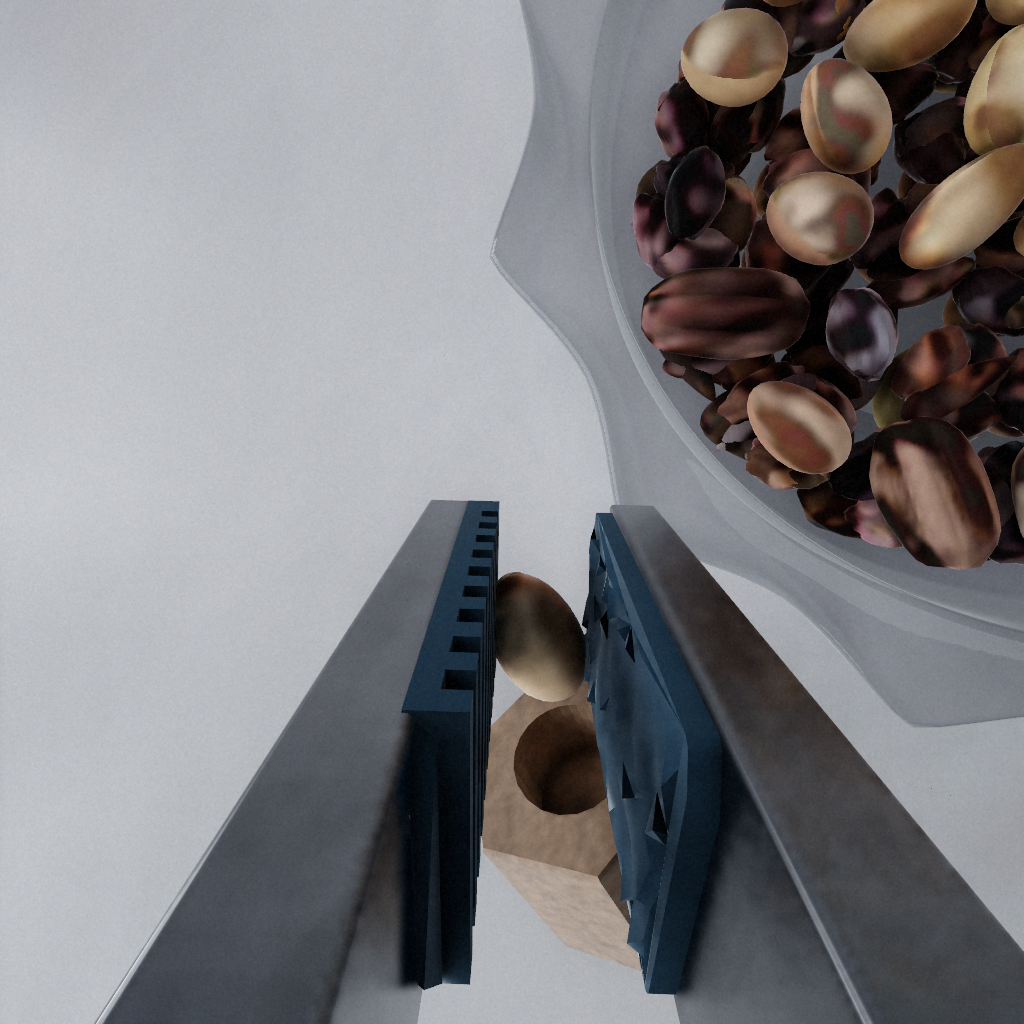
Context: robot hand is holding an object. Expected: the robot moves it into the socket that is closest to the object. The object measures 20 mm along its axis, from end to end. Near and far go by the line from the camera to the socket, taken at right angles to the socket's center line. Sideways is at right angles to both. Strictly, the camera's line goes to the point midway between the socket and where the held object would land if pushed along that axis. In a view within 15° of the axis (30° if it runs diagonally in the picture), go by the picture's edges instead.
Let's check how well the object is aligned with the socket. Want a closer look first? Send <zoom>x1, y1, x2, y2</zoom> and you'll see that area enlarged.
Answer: <zoom>370, 520, 760, 910</zoom>
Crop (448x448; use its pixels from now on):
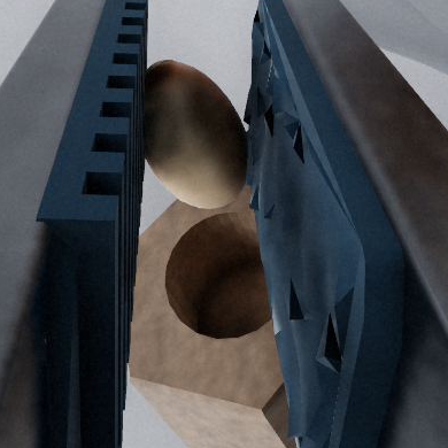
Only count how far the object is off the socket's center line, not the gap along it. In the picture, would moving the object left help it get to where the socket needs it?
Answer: Yes
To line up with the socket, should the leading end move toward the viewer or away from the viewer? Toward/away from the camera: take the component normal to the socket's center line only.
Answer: toward
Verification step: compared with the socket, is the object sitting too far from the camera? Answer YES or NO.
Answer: YES
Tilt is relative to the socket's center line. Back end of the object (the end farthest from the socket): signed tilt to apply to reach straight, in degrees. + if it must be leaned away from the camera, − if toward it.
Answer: -7°
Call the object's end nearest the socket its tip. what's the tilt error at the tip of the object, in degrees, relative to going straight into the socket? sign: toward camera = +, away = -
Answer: +7°
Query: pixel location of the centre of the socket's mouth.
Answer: [225, 270]
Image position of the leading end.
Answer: [219, 196]
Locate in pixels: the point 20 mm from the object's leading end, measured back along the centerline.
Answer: [160, 67]
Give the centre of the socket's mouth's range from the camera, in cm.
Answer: 8.8 cm
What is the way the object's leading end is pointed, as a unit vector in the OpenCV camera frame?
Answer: [0.37, 0.85, 0.37]
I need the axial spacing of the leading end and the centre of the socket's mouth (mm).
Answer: 10 mm
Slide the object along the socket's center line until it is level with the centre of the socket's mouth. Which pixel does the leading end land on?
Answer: [245, 243]
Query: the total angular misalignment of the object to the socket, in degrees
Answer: 8 degrees
